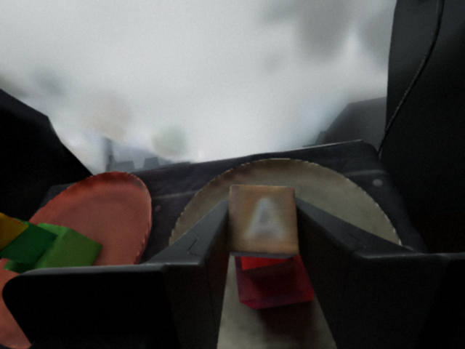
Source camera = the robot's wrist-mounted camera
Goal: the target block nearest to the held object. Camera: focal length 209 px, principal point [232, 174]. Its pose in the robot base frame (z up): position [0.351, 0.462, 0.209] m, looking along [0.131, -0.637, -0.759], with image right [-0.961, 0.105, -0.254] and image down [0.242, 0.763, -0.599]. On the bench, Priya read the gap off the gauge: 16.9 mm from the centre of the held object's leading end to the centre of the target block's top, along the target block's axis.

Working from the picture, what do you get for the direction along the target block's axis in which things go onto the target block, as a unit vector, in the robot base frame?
[0.00, 0.00, -1.00]

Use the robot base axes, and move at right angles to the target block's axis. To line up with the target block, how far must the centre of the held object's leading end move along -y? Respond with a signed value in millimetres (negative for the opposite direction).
0.0

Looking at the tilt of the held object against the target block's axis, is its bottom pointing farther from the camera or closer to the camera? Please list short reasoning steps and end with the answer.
Bottom at [258, 229]
20 mm back along its center line: [260, 221]
If it were straight, that would be at [251, 212]
The difference has a component of 10.7 px closer to the camera
At about 1.93 px/mm, that's 10.7 / 1.93 = 5.5 mm
Its top leans asin(5.5 / 20) = 16° that way, so its bottom points farther from the camera
=> Farther

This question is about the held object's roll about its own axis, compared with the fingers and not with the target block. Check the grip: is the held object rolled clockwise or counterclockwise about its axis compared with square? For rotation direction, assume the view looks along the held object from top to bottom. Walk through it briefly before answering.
Across its bottom, its midline runs from [232, 227] to [285, 230]
Square in the fingers, that would run from [232, 230] to [285, 228]
So it's rolled about 5° clockwise
=> Clockwise

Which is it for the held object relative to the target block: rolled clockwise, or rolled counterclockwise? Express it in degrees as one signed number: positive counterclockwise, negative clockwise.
-12

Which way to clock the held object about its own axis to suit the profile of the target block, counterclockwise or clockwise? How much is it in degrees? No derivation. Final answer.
Counterclockwise, 12°

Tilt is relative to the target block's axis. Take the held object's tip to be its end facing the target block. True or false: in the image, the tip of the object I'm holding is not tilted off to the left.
False

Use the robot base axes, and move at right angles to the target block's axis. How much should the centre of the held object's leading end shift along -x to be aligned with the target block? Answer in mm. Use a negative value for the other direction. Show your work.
Move right ≈ -0.1 mm, along [-0.98, -0.17, 0.00]
Move farther from the camera ≈ 0.0 mm, along [0.17, -0.98, 0.00]
x: -0.1 × -0.98 + 0.0 × 0.17 = 0.1 mm
=> -0.1

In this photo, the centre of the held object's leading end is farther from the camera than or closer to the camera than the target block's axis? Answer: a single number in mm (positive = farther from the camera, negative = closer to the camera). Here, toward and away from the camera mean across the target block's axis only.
0.0

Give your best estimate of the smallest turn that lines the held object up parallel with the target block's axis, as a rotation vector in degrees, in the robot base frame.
[15, 10, 0]
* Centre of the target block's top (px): [262, 240]
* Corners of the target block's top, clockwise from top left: [236, 223], [280, 213], [294, 260], [242, 270]
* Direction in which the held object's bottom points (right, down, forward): [0.06, 0.42, 0.91]
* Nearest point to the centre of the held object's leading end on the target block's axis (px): [258, 229]
